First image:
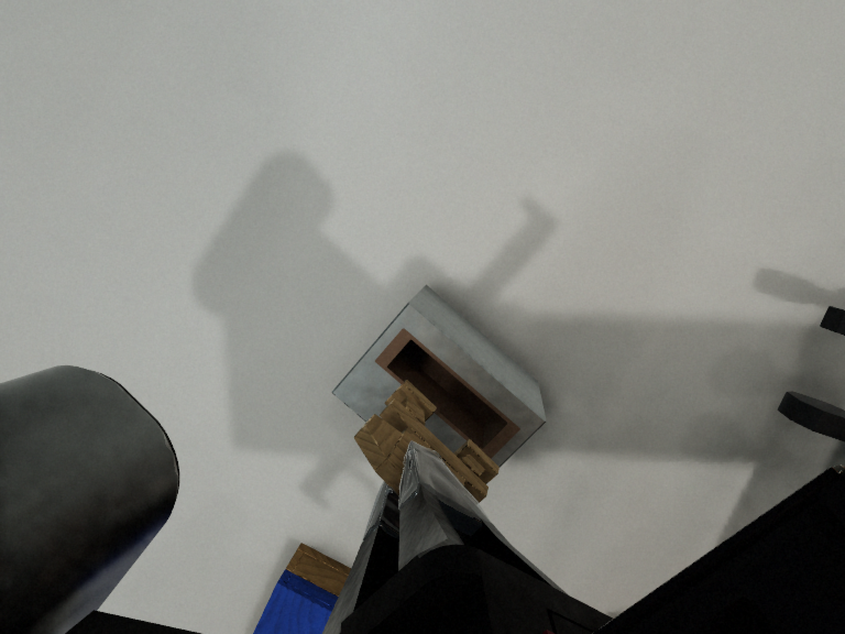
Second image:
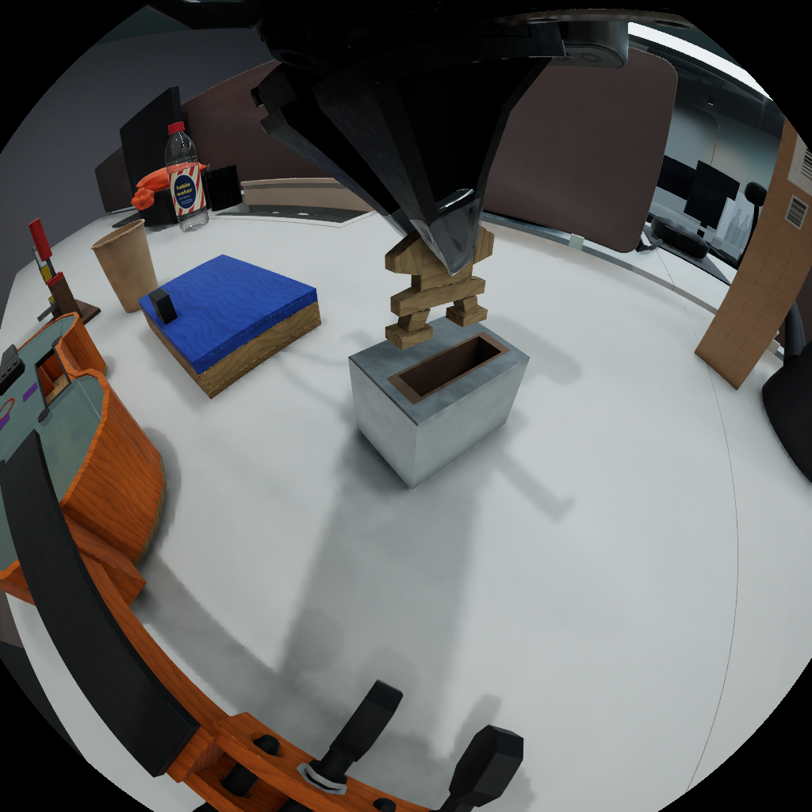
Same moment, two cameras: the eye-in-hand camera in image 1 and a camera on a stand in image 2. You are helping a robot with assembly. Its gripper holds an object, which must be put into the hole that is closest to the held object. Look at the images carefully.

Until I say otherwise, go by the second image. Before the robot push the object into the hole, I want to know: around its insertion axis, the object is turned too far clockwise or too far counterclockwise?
Too far clockwise
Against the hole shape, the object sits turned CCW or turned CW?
CW
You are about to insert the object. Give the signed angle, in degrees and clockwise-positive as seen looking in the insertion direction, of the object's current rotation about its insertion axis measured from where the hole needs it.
+1.9°
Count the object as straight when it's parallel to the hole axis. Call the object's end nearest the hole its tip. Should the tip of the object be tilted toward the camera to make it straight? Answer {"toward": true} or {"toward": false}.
{"toward": false}
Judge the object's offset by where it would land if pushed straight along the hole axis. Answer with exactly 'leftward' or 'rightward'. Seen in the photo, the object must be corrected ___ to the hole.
rightward
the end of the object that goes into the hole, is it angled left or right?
right
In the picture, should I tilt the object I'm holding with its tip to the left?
Yes
